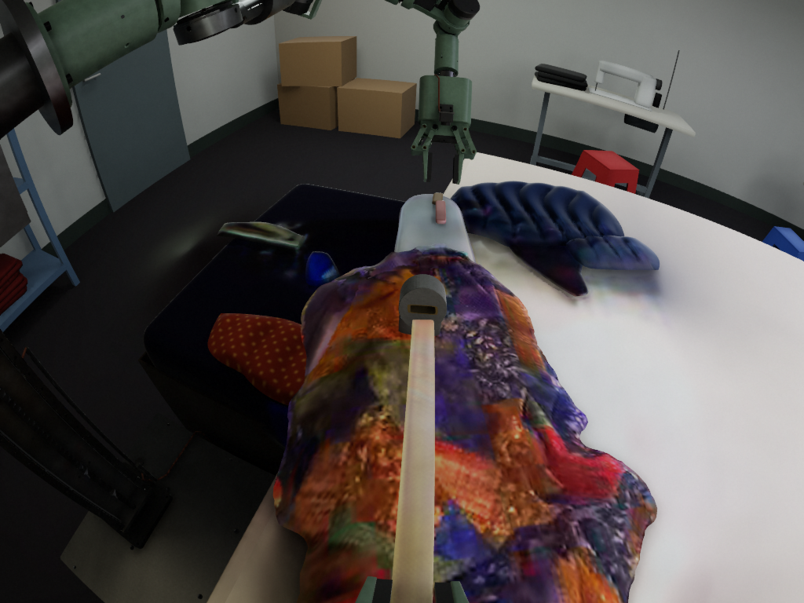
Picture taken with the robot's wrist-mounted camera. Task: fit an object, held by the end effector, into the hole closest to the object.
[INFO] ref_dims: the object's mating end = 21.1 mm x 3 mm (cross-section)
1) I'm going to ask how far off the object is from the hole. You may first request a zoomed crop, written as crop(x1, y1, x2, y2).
crop(370, 280, 480, 390)
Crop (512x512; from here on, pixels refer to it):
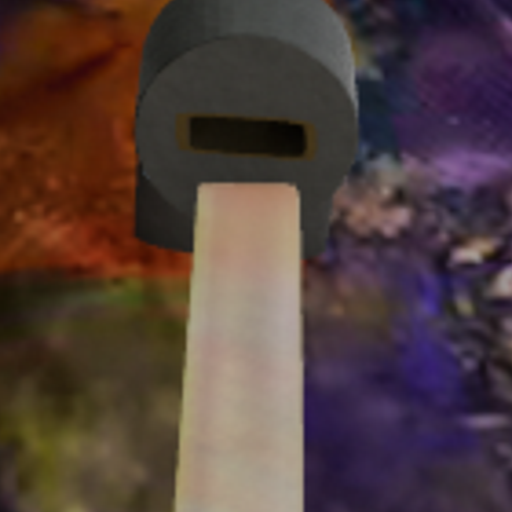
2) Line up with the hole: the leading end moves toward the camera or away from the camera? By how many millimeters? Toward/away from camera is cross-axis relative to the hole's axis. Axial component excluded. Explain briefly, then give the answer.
Leading end at (249, 187), hole at (246, 136)
Gap along the axis ≈ 28.6 mm
Pushed straight in, it lands at (250, 119)
Its miss has a component of 16.7 px toward the camera
Scale that way ≈ 3.92 px/mm
Offset = 16.7 / 3.92 = 4.3 mm
Final answer: away, 4.3 mm
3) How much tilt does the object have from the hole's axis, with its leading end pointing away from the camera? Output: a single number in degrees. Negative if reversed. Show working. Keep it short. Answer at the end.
If it were straight, the object would be seen about 31° from end-on
It's seen about 32° from end-on
Its tail end leans 32 - 31 = 1° away from the camera, so its leading end points toward the camera
Final answer: -1
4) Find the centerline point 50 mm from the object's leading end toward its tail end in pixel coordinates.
(244, 330)
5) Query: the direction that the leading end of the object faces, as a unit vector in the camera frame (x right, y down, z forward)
[0.06, -0.49, 0.87]
